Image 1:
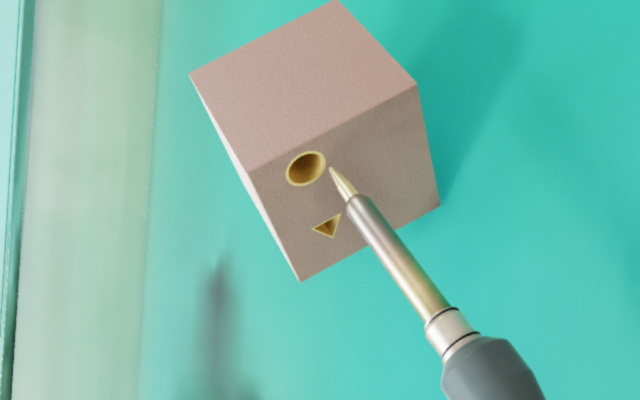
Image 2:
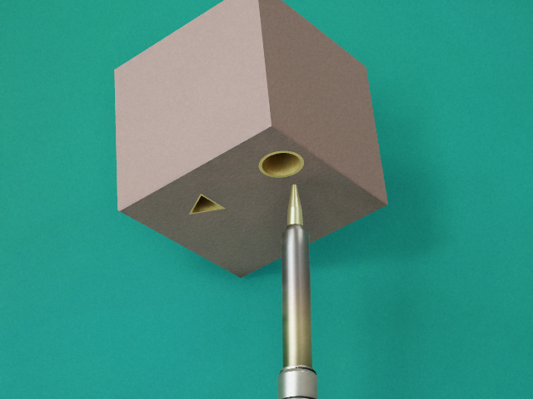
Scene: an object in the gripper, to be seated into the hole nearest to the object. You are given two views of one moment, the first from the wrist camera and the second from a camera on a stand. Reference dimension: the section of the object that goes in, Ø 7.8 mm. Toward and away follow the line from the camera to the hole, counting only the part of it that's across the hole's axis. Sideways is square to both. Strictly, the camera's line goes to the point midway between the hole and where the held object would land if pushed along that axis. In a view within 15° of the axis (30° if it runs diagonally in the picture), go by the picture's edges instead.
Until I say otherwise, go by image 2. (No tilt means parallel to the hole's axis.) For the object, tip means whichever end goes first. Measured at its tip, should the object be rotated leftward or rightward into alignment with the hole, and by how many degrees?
Leftward, 5°
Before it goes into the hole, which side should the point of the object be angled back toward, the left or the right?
It should be angled back toward the left.
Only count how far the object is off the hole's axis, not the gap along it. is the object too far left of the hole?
no
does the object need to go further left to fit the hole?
yes
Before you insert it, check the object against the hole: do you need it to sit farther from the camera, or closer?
Closer
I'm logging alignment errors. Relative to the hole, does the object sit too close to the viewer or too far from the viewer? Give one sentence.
It sits too far from the viewer.
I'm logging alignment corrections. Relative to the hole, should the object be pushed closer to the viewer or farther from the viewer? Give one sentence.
It should be pushed closer to the viewer.
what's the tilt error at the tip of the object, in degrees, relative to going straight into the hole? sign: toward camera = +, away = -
+6°
